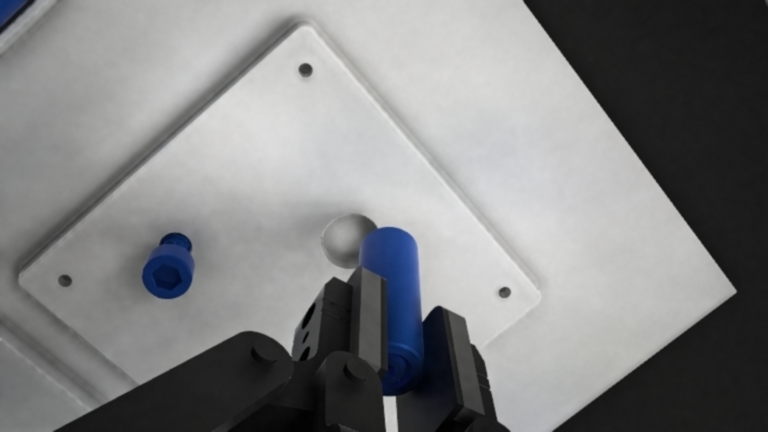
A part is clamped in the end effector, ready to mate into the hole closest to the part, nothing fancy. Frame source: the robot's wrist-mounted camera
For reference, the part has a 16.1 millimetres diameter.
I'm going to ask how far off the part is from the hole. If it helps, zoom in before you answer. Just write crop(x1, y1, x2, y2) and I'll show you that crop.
crop(240, 130, 510, 400)
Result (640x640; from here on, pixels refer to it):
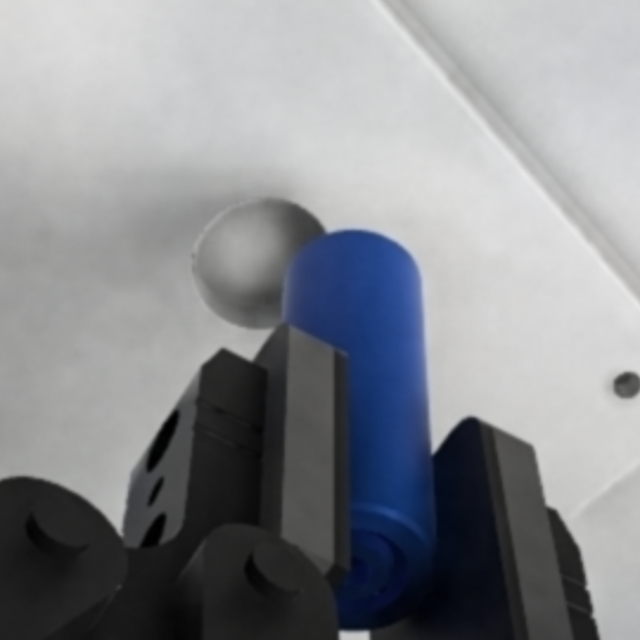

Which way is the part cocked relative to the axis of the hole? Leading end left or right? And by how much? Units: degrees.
9° right

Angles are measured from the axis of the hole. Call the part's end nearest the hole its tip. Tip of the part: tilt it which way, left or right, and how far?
9° to the left

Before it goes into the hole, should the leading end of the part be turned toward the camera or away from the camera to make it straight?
away
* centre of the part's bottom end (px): (353, 286)
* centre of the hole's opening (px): (263, 264)
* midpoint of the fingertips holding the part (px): (358, 489)
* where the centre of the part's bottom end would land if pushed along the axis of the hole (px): (339, 245)
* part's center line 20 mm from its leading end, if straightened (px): (377, 360)
